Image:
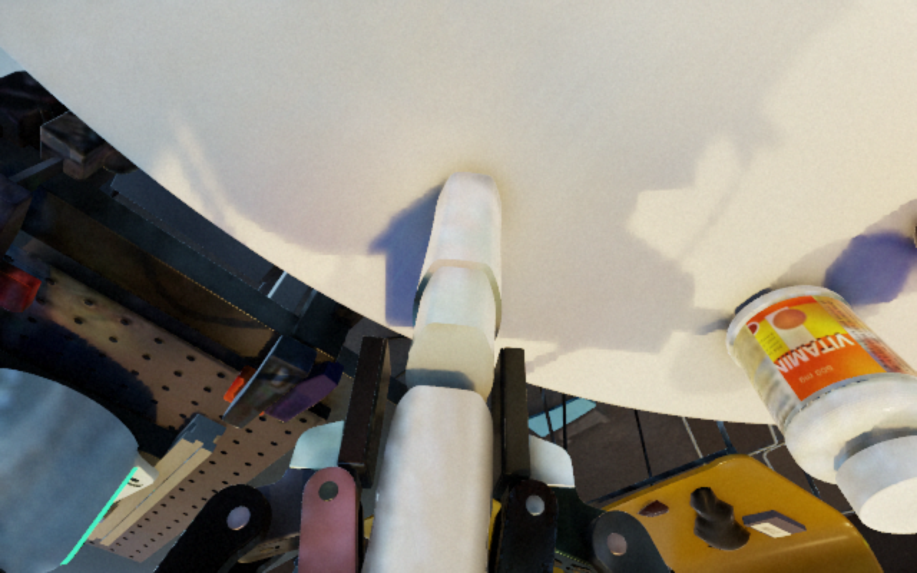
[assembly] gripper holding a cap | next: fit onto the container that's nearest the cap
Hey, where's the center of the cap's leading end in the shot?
(442, 429)

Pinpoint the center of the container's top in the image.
(449, 378)

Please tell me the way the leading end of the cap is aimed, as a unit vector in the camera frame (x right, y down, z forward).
[0.08, -0.70, 0.70]

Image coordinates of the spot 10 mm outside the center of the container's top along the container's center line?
(446, 407)

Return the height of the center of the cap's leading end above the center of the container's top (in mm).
5 mm

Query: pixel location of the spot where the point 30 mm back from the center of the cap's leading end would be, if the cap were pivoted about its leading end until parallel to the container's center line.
(429, 538)

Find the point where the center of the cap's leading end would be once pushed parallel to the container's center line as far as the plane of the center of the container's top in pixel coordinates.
(443, 414)

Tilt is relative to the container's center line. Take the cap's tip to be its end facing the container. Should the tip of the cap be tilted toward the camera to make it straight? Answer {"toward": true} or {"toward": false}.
{"toward": false}

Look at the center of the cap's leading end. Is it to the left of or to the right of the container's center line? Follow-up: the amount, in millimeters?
Left, 1 mm

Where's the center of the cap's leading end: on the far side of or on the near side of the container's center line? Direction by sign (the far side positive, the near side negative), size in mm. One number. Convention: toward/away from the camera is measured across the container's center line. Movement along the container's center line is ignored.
16

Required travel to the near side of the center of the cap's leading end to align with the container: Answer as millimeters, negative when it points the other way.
16
